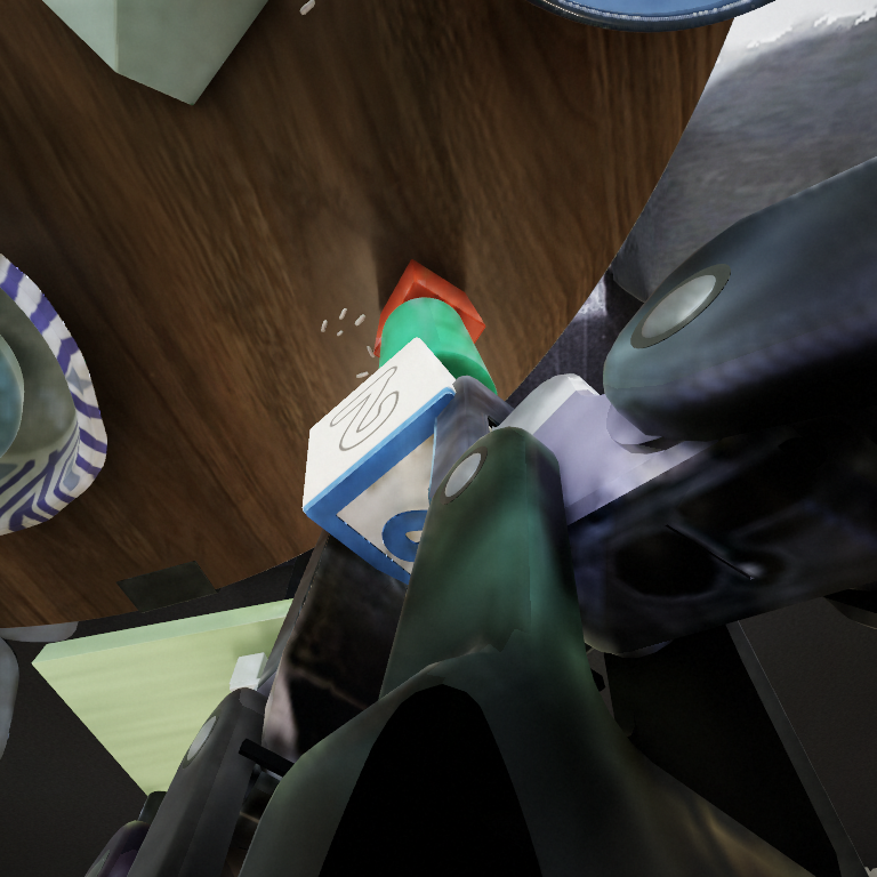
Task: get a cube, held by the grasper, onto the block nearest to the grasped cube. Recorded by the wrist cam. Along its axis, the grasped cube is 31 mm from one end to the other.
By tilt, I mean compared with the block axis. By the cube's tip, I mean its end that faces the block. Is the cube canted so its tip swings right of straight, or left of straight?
Left
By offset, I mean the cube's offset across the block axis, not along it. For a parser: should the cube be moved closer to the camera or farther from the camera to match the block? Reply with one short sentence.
It should be moved closer to the camera.
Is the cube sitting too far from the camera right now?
Yes
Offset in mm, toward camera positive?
-1.5 mm
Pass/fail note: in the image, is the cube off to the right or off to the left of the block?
Off to the left
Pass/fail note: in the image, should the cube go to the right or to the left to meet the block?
To the right
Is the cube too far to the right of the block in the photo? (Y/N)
N
